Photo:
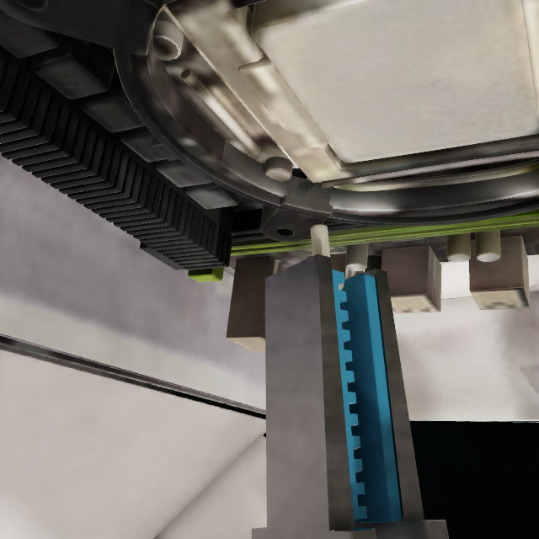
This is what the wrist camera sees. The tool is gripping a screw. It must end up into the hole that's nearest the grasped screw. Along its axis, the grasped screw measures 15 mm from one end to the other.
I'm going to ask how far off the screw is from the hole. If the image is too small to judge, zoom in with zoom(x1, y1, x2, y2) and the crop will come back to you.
zoom(230, 150, 370, 290)
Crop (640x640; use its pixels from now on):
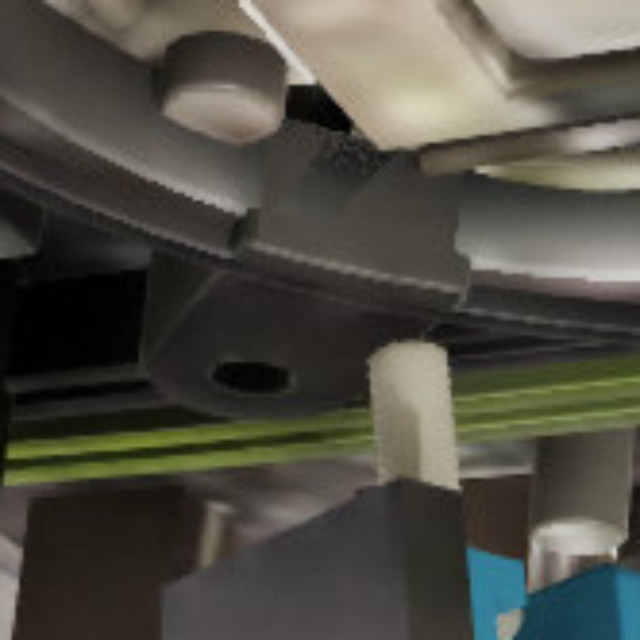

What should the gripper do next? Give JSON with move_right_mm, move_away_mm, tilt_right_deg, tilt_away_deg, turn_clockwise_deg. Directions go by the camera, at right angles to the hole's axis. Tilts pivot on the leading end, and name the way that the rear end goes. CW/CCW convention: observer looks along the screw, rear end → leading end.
{"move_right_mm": -7.7, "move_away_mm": 9.4, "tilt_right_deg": -9, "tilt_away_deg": 0, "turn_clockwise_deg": 0}
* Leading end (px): [406, 351]
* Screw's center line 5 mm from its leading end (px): [415, 446]
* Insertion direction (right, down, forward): [0.10, -0.94, 0.34]
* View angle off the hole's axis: 67°
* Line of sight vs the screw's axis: 66°
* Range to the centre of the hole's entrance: 14.5 cm
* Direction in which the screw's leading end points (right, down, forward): [-0.06, -0.94, 0.35]
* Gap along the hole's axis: 1.9 mm
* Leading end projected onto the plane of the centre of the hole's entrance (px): [409, 316]
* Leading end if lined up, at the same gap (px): [248, 413]
